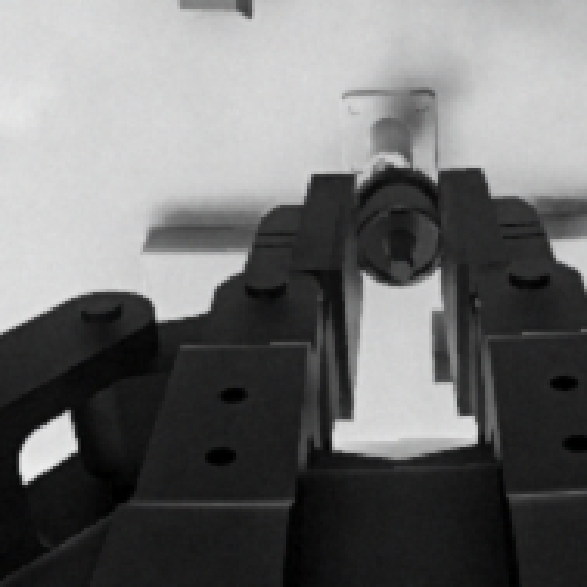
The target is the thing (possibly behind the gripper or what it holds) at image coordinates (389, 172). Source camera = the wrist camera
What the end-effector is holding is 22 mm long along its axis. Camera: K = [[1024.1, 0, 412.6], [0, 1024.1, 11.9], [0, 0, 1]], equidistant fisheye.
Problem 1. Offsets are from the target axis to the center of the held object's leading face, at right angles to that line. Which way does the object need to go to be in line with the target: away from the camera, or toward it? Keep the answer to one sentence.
It needs to go away from the camera.
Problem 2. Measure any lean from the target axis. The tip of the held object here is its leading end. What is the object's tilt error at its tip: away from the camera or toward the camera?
The tip is off by 4.3° away from the camera.
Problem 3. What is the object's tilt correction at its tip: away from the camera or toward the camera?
The tip needs 4.3° toward the camera.
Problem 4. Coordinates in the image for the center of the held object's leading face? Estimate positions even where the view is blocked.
[398, 207]
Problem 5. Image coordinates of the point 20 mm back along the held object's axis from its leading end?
[400, 263]
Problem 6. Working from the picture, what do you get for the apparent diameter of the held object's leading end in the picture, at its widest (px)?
91 px
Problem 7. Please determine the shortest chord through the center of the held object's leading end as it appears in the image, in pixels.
82 px
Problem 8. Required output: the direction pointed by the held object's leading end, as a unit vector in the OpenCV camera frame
[-0.02, -0.22, 0.97]
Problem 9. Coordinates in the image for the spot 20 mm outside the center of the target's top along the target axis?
[389, 227]
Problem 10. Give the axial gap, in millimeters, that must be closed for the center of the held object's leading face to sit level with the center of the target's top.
17.0 mm
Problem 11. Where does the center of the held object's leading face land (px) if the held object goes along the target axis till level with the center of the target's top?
[398, 162]
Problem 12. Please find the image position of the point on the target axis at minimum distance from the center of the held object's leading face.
[389, 218]
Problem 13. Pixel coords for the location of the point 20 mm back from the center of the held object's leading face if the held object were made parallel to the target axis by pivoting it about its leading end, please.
[399, 272]
